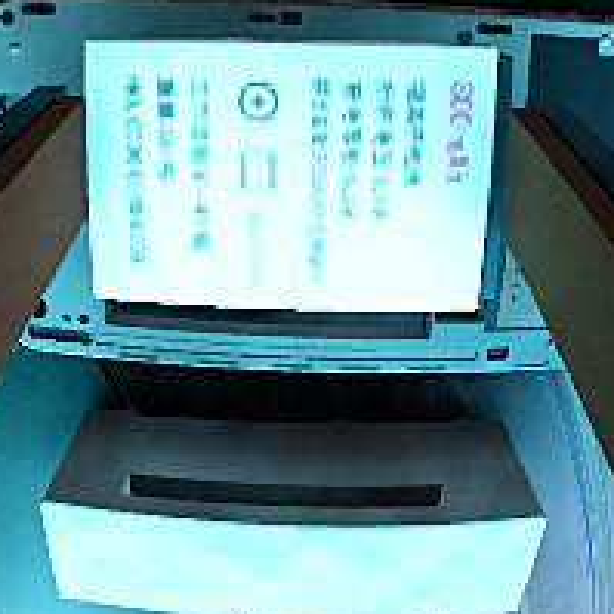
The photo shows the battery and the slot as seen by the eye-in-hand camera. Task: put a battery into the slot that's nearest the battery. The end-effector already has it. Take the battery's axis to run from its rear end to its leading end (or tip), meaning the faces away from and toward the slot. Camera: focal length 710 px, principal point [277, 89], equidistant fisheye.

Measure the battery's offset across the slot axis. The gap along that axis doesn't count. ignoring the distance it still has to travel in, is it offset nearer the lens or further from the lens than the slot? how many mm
nearer the lens, 7.5 mm
